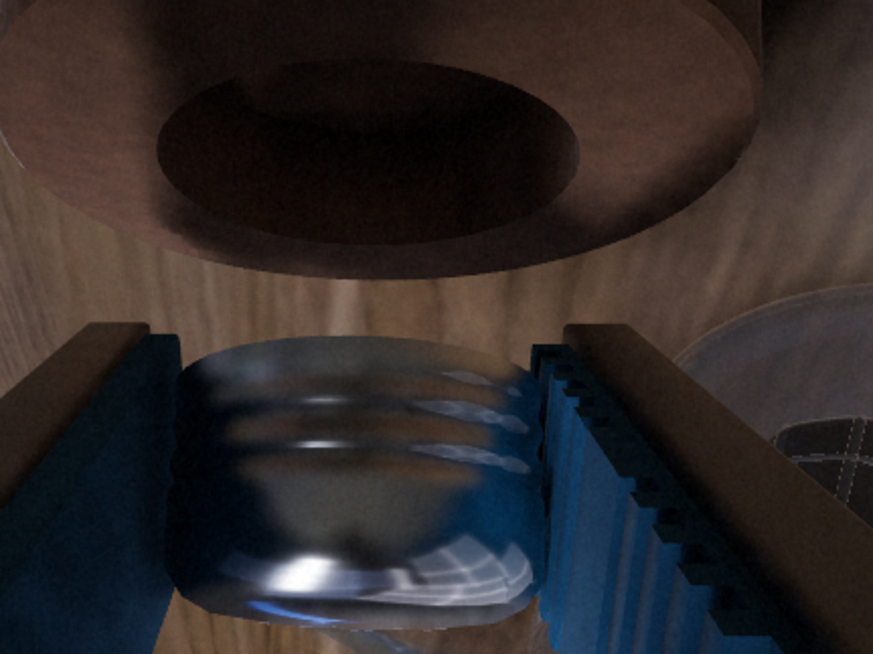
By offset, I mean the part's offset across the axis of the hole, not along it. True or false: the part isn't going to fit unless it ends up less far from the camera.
True

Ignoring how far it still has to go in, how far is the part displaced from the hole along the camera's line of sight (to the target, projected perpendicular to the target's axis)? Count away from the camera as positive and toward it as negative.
+9.1 mm

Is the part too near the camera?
No

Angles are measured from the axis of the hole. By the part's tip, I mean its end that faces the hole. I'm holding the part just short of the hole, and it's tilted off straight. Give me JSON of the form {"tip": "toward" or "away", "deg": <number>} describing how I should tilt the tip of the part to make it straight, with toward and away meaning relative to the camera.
{"tip": "toward", "deg": 6}

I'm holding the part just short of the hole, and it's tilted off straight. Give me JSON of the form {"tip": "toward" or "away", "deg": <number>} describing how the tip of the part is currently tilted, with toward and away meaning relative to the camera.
{"tip": "away", "deg": 6}
